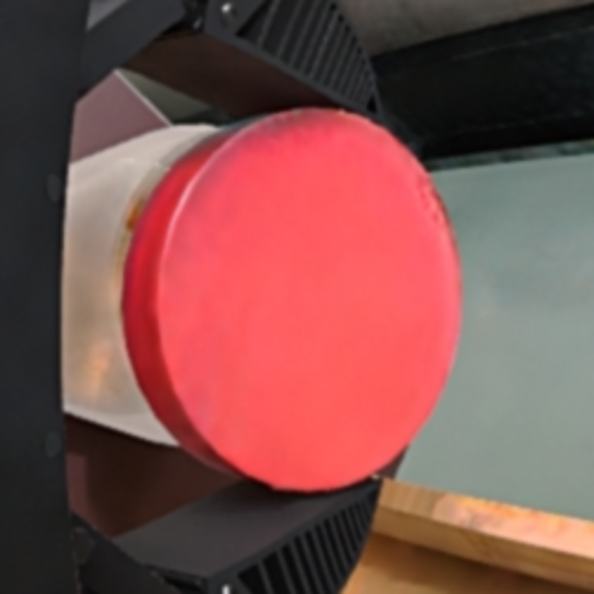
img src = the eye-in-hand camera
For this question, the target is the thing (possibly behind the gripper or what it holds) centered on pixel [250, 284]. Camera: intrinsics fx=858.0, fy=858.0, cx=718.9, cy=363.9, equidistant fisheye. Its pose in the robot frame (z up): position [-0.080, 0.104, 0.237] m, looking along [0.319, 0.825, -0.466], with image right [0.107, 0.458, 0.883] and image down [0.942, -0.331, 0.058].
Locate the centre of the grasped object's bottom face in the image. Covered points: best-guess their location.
[284, 299]

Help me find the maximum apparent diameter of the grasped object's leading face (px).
364

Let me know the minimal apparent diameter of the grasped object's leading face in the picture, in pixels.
294

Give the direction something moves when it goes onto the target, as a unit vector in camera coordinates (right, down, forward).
[-0.88, -0.06, 0.47]

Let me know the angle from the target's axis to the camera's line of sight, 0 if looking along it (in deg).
31

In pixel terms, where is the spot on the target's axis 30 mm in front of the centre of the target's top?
[335, 282]

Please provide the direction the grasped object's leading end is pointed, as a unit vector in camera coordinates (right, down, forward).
[-0.88, -0.06, 0.47]

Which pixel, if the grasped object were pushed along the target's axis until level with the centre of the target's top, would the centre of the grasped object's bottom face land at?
[266, 299]

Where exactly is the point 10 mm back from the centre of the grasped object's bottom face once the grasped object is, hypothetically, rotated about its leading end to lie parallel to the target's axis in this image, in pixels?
[312, 299]

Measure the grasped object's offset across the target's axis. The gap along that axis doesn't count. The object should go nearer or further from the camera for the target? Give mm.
Nearer, 3.8 mm.

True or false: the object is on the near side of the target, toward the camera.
False

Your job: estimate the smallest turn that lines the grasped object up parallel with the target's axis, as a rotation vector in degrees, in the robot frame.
[0, 0, 0]

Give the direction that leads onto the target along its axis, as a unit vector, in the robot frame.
[0.00, 0.00, -1.00]

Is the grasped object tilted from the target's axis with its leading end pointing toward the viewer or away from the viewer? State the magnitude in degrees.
0°

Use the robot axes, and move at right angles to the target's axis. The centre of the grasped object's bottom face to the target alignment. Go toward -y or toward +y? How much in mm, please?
2.8 mm -y

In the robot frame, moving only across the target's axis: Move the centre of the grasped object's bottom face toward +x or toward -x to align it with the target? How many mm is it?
4.0 mm -x
